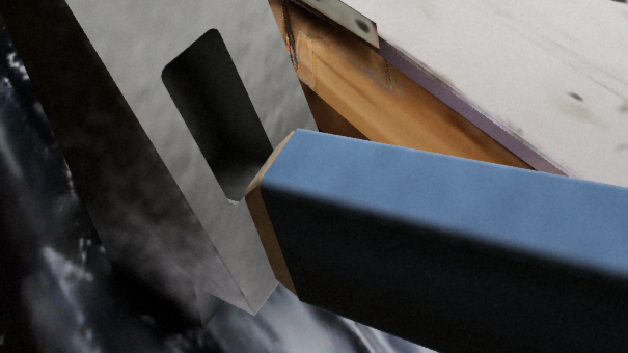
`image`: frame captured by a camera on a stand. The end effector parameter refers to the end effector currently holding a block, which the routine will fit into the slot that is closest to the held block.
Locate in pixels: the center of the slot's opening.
[224, 120]
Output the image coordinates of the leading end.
[279, 214]
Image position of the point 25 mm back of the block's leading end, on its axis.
[395, 246]
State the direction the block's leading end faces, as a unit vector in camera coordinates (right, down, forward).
[-0.84, -0.16, 0.53]
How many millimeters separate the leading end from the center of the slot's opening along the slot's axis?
20 mm
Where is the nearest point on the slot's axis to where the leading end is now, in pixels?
[291, 132]
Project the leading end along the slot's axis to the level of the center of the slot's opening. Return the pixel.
[214, 193]
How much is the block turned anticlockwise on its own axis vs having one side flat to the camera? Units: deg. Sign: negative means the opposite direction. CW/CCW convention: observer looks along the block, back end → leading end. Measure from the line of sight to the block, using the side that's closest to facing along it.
-34
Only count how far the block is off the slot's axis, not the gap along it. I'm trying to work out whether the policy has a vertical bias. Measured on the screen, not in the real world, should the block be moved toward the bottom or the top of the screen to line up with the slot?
Top
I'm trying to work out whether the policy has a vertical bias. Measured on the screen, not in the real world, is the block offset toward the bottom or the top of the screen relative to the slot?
Bottom
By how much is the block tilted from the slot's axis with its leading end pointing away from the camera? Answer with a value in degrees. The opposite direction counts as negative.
-11
